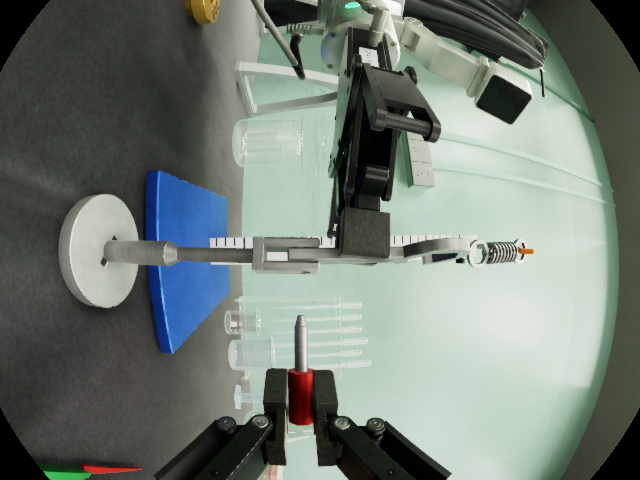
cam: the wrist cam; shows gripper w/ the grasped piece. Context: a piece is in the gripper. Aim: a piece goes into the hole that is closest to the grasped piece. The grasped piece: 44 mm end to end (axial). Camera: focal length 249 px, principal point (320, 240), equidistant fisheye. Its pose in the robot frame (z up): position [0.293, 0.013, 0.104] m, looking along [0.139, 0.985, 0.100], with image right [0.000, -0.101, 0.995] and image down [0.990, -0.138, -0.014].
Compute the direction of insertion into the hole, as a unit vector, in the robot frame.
[-0.92, 0.40, 0.03]
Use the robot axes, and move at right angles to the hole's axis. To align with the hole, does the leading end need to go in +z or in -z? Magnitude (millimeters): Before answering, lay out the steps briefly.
Move right ≈ 0.2 mm, along [0.02, -0.03, 1.00]
Move away from the camera ≈ 3.2 mm, along [0.40, 0.92, 0.02]
z: 0.2 × 1.0 + 3.2 × 0.02 = 0.3 mm
So: +z, 0.3 mm
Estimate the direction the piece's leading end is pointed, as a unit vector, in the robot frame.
[-0.92, 0.38, 0.04]
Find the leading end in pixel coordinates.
(301, 315)
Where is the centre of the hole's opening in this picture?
(301, 272)
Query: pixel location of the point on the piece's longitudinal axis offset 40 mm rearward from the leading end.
(301, 412)
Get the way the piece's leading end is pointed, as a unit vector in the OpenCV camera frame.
[0.00, -0.97, 0.25]
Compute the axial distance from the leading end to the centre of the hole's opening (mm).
16.9 mm
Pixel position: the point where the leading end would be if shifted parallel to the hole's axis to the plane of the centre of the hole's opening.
(301, 271)
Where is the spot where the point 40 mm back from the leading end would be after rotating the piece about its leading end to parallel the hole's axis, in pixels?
(302, 413)
